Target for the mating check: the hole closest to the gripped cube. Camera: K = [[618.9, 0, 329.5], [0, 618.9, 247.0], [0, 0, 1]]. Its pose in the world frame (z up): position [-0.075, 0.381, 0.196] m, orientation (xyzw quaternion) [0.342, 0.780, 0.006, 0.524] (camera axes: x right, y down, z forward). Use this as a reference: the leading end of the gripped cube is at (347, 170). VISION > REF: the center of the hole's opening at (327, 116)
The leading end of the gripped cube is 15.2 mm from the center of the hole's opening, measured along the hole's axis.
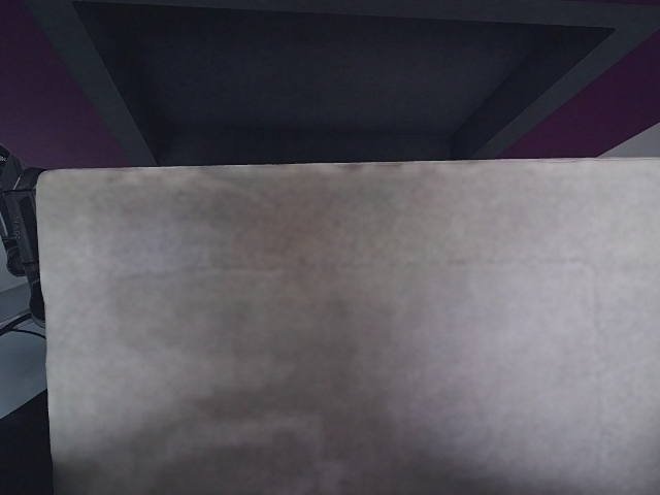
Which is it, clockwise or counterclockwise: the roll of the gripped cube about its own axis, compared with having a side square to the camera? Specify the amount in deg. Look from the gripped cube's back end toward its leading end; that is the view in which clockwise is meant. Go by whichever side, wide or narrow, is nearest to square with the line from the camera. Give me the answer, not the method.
2 degrees clockwise

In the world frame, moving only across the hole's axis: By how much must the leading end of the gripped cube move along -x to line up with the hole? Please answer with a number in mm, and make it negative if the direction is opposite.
-11.4

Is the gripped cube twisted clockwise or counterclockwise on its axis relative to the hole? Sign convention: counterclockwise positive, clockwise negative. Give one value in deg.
7

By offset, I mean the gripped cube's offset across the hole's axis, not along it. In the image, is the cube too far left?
No

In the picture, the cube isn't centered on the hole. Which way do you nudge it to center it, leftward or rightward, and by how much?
Leftward, 3.8 mm

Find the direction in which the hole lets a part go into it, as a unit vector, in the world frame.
[-0.39, -0.82, -0.42]

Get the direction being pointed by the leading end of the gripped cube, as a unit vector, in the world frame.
[-0.60, -0.74, -0.30]

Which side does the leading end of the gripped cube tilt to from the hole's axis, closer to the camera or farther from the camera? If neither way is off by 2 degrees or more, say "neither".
Closer

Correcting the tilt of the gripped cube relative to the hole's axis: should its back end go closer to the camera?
Yes

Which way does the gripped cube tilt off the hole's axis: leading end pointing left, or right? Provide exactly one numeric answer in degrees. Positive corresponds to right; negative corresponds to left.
0

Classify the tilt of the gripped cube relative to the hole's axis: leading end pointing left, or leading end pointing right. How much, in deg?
0 degrees

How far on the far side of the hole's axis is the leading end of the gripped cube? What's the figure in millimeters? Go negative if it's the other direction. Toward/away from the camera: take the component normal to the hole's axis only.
-11.8

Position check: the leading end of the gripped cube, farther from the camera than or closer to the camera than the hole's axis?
Closer

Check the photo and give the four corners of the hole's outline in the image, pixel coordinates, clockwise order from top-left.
(70, 0), (618, 28), (453, 172), (158, 167)

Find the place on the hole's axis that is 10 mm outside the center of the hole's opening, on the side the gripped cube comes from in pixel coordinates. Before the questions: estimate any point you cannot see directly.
(327, 162)

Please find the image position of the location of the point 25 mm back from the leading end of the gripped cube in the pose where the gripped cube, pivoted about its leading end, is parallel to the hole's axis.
(350, 303)

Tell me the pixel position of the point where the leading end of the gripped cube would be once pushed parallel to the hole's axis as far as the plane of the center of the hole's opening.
(345, 93)

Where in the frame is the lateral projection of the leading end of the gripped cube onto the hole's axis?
(328, 186)
